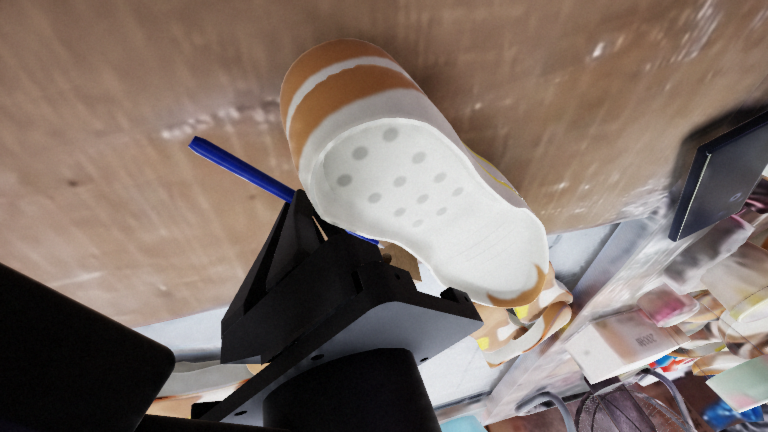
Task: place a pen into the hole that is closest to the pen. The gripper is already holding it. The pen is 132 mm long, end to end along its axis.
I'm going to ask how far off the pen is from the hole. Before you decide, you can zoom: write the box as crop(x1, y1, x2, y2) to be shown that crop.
crop(330, 200, 430, 300)
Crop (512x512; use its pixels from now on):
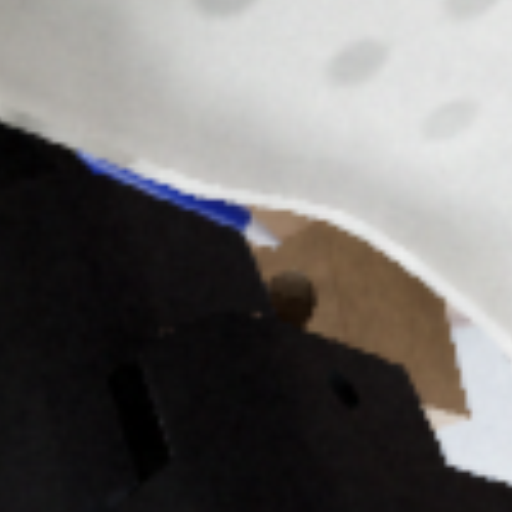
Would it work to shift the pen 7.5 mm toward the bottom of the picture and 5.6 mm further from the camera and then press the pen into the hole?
No. Swing the pen's back end 7 degrees toward the bottom of the picture and 14 degrees nearer to the camera, pivoting on its leading end. Then make that move, and push it straight in.
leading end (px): (276, 243)
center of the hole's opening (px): (287, 302)
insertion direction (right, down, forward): [0.54, 0.28, 0.79]
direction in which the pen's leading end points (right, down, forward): [0.67, 0.43, 0.61]
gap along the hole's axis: 15.6 mm
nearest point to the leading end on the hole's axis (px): (228, 284)
